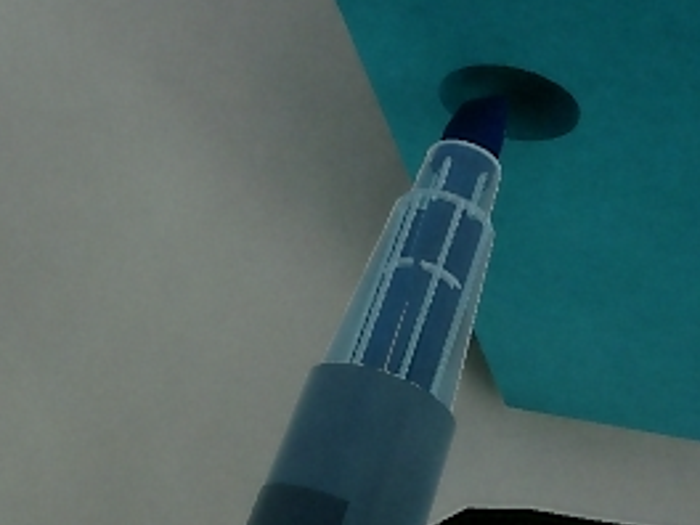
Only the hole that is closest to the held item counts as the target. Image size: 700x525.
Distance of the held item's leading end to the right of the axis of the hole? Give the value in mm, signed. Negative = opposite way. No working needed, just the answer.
-2
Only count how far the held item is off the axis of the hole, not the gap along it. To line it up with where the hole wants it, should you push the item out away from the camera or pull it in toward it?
Push out
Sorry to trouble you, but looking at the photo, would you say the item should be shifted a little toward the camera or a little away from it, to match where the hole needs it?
away
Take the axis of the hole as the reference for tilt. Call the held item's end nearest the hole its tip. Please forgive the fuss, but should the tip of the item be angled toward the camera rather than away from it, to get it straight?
Yes
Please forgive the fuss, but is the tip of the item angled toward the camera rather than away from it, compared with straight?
No
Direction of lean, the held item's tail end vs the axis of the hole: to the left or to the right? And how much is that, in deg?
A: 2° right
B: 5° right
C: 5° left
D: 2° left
C
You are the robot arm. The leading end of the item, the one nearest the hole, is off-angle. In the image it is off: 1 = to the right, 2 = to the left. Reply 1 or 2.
1
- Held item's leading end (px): (487, 99)
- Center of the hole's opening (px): (508, 104)
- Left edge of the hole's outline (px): (438, 88)
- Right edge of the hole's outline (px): (579, 120)
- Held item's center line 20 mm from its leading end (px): (411, 314)
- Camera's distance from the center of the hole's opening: 10.2 cm
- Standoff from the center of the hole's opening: 0 mm
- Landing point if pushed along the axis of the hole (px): (488, 94)
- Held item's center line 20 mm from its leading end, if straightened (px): (433, 329)
